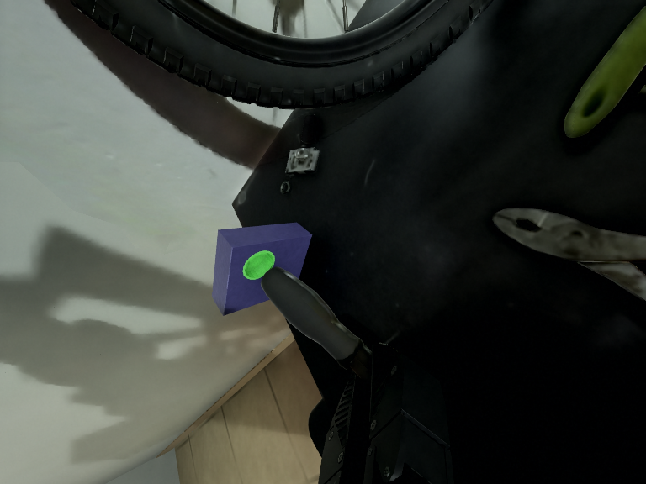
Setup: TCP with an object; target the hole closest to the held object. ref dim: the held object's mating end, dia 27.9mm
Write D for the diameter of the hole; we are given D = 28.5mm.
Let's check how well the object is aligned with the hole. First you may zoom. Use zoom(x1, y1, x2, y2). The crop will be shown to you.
zoom(210, 250, 330, 370)
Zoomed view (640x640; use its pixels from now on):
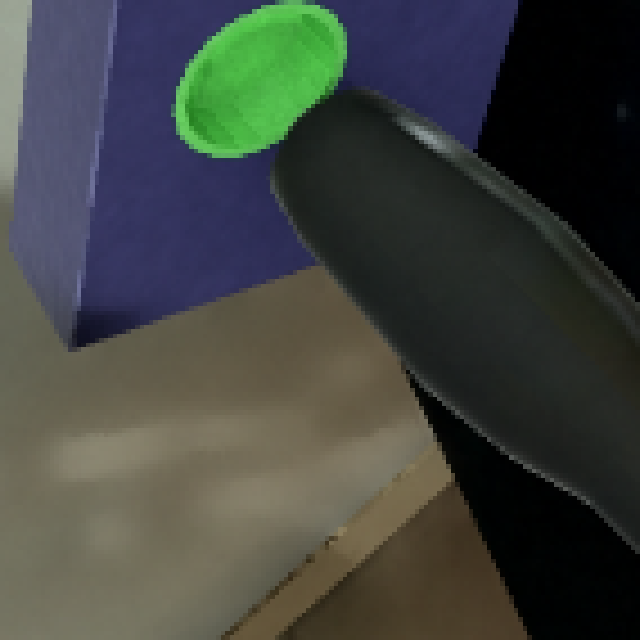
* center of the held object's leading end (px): (313, 128)
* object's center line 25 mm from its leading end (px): (403, 218)
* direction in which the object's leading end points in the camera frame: [-0.71, -0.55, 0.44]
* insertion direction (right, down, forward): [-0.65, -0.52, 0.56]
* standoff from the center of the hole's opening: 6.9 mm
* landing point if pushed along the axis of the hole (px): (294, 105)
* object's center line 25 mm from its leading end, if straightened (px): (391, 217)

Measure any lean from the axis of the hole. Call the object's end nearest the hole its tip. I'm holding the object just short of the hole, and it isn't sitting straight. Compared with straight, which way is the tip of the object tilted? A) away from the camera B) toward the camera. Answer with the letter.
B

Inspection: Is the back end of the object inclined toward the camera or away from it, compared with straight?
The back end is inclined 7° away from the camera.

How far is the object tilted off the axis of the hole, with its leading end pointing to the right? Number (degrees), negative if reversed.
-3

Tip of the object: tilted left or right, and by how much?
Left by 3°

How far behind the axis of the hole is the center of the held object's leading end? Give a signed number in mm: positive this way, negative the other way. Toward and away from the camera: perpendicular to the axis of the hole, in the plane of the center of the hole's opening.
10.4

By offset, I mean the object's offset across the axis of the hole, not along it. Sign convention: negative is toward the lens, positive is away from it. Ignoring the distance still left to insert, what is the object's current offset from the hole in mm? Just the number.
10.4
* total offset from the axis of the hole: 10.5 mm
